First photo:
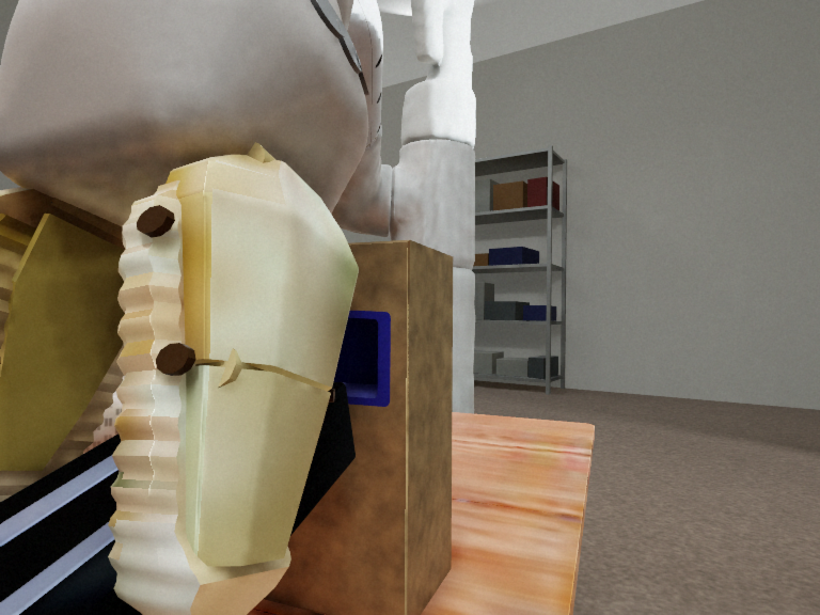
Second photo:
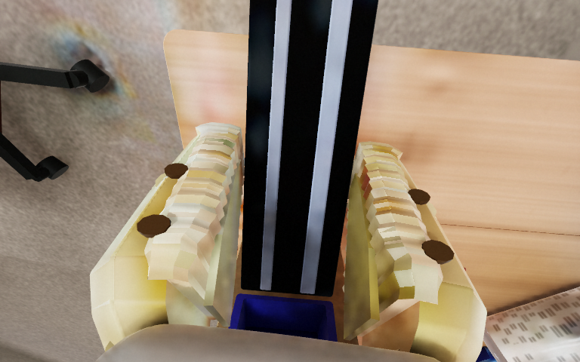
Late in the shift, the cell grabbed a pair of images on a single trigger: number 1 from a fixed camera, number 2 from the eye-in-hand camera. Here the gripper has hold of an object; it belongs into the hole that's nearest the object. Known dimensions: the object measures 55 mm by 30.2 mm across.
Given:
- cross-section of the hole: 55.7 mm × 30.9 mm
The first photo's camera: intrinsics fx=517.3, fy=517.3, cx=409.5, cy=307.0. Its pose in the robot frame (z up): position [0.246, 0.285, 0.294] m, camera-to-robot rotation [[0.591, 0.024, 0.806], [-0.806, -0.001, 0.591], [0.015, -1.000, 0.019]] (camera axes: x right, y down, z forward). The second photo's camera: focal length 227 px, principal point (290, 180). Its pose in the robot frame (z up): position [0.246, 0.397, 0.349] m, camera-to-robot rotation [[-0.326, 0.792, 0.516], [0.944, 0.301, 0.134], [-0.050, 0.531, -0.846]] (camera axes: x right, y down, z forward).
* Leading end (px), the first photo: (286, 414)
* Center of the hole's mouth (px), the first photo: (315, 355)
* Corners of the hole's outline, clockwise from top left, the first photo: (259, 317), (378, 318), (377, 398), (258, 390)
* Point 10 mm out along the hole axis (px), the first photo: (301, 357)
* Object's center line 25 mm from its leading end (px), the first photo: (243, 449)
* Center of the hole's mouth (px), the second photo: (283, 325)
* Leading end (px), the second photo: (287, 278)
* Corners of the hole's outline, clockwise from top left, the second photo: (243, 297), (325, 305), (330, 359), (231, 351)
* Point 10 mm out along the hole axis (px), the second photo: (284, 317)
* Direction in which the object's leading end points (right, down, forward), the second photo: [-0.08, 0.96, 0.25]
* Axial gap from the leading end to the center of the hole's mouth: 19.0 mm
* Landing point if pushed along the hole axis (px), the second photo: (285, 294)
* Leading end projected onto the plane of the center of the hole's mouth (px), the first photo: (314, 406)

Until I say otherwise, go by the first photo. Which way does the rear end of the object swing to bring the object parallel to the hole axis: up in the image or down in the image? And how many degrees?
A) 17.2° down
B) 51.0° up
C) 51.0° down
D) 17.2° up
D

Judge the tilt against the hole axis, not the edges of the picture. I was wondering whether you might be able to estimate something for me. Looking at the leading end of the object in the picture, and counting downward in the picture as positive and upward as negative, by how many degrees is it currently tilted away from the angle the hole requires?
-17.2°

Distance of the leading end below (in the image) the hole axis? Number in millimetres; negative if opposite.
19.7

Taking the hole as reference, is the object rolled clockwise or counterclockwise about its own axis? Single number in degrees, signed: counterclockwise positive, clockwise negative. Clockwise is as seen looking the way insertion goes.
-0.3

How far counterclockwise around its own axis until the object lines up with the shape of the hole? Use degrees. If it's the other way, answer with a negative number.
0.3

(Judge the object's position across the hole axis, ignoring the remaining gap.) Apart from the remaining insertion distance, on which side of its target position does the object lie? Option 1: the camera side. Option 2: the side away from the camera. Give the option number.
2

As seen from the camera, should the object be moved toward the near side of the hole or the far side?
near
